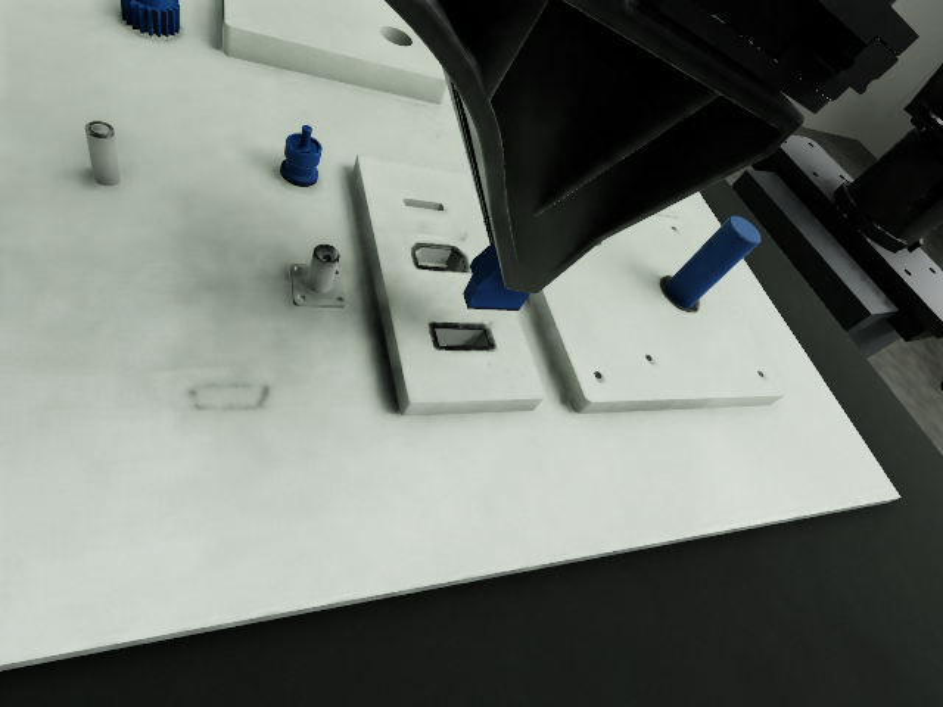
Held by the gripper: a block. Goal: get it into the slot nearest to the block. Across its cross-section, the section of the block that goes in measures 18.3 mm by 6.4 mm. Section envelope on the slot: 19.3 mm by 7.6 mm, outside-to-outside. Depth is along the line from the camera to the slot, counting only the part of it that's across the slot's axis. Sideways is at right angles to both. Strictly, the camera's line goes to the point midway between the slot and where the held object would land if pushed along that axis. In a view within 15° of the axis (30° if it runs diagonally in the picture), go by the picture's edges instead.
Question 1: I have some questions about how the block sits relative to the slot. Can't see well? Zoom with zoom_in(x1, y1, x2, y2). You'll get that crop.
zoom_in(390, 240, 540, 390)
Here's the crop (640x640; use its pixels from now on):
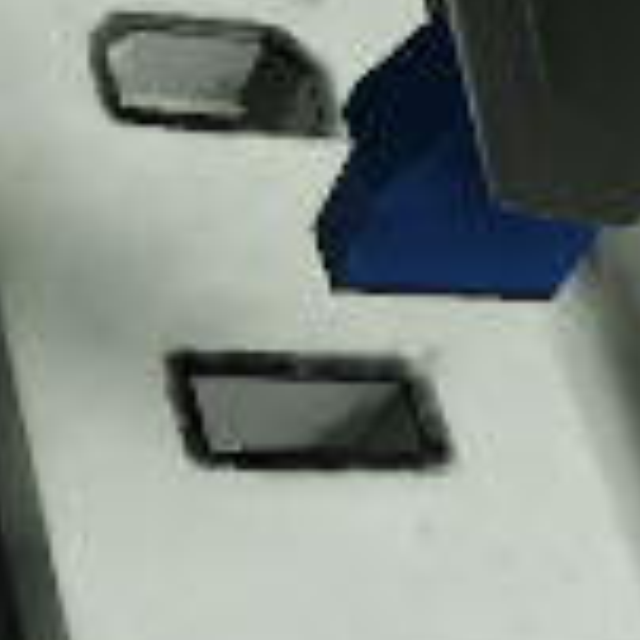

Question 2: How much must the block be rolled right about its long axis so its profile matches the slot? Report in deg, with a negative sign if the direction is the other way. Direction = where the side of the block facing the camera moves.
0.8

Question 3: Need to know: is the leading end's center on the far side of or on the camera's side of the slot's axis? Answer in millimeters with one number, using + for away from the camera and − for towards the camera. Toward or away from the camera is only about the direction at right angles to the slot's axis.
2

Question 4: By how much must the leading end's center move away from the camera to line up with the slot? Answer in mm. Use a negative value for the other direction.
-2

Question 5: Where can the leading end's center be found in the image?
[433, 264]

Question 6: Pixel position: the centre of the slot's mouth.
[311, 412]

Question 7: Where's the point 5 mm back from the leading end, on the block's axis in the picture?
[458, 220]

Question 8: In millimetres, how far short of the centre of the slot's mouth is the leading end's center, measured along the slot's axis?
19 mm

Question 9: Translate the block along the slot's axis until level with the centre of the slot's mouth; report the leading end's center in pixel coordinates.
[338, 413]

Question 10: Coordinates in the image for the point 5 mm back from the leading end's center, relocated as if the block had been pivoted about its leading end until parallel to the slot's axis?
[460, 221]
